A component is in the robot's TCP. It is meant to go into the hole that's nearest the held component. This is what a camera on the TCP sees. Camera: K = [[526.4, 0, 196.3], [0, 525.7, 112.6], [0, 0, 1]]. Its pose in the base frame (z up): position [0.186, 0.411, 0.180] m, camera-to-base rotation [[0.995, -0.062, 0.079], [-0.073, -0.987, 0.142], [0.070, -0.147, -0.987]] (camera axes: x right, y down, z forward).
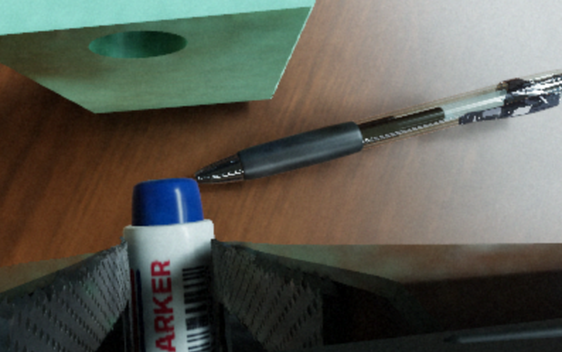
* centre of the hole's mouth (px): (138, 45)
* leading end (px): (164, 179)
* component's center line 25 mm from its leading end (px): (174, 323)
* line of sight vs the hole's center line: 74.2 degrees
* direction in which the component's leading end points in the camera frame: [-0.08, -0.99, 0.15]
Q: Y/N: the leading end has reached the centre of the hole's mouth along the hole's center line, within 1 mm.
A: no
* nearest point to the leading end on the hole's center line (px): (146, 180)
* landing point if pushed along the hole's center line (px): (155, 41)
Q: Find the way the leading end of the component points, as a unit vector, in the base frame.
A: [-0.01, 1.00, -0.01]
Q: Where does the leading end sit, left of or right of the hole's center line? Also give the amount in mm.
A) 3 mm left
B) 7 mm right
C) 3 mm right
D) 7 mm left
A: C
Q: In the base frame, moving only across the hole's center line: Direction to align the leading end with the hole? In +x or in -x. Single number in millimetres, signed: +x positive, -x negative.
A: -3
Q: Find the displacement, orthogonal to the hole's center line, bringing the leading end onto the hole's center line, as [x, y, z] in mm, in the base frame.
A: [-3.3, 0.0, -2.1]
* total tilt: 0.6 degrees
